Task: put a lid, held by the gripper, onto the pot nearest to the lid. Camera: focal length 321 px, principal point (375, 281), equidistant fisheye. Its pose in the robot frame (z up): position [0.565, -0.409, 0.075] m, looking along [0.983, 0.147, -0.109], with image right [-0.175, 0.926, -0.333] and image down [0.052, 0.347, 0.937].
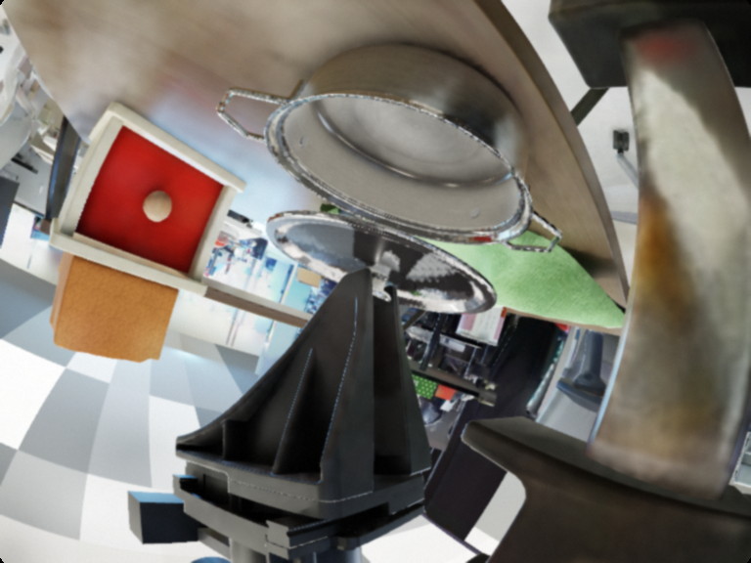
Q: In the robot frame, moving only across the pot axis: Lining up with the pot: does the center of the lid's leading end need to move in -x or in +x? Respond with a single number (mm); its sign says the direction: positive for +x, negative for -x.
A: -22.8

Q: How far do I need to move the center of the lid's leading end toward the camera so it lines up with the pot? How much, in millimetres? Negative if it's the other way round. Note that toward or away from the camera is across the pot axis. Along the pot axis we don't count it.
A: +23.6

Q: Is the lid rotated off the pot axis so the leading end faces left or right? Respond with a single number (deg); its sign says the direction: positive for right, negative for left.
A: -1

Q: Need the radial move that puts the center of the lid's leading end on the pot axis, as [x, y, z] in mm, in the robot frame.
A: [-22.8, -8.2, 0.0]

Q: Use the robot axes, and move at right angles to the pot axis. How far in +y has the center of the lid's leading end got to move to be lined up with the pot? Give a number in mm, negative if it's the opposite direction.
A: -8.2

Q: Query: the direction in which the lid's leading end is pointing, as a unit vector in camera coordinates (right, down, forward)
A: [0.31, -0.92, 0.22]

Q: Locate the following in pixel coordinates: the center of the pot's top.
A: (392, 189)

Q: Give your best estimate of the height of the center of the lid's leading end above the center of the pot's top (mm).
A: 25.4

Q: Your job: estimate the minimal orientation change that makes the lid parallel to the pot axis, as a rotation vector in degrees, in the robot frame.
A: [0, 6, 0]

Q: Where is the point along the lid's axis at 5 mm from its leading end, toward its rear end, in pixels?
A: (374, 280)

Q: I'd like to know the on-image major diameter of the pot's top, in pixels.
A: 283

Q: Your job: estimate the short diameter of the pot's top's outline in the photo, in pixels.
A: 121

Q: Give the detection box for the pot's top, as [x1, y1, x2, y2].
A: [263, 94, 533, 245]

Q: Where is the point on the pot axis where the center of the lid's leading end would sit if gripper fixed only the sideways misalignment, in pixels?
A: (368, 254)

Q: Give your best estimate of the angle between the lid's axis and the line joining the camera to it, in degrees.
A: 75

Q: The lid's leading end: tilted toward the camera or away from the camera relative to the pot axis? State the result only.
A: away

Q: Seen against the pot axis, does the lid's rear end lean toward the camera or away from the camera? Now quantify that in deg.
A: 6° toward

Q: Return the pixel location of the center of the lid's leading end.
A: (378, 269)

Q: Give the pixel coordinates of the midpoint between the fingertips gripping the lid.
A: (371, 281)
